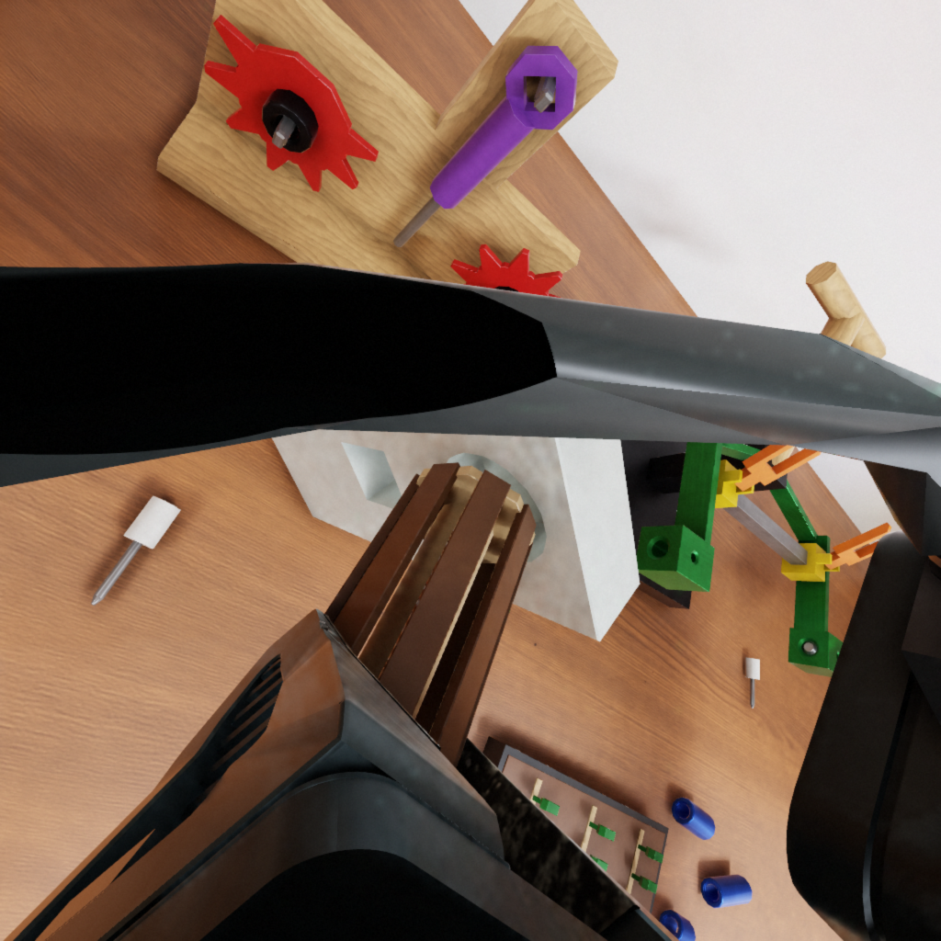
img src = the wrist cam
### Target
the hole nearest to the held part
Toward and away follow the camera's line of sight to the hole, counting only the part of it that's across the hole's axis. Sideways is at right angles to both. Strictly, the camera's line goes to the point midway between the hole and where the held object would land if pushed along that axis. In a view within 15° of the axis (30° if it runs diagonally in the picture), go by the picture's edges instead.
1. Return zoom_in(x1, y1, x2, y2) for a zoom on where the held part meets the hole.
zoom_in(210, 310, 620, 720)
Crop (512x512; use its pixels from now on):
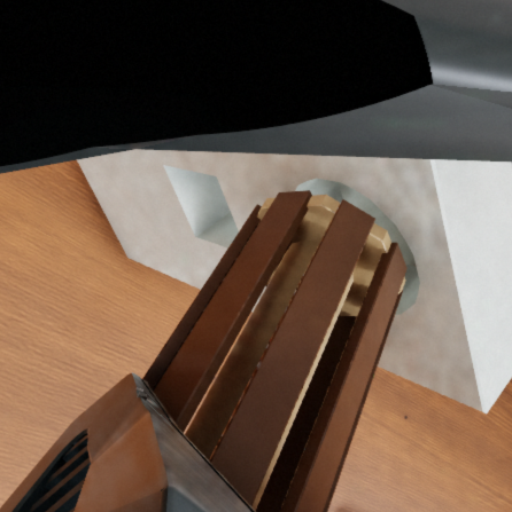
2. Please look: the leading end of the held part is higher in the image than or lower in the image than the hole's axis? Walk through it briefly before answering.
Leading end at (324, 255), hole at (349, 249)
Gap along the axis ≈ 9.6 mm
Pushed straight in, it lands at (347, 235)
Its miss has a component of 12.3 px up in the image
Scale that way ≈ 3.73 px/mm
Offset = 12.3 / 3.73 = 3.3 mm
Answer: Higher
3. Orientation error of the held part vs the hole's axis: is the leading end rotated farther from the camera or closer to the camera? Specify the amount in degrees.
Farther, 10°
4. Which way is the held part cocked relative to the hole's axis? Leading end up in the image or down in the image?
Up
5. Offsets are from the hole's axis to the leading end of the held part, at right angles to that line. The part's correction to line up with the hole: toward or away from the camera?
Away
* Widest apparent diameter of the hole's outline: 165 px
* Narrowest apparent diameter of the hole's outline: 90 px
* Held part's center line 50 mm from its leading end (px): (239, 429)
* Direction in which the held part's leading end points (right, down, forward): [0.34, -0.63, 0.70]
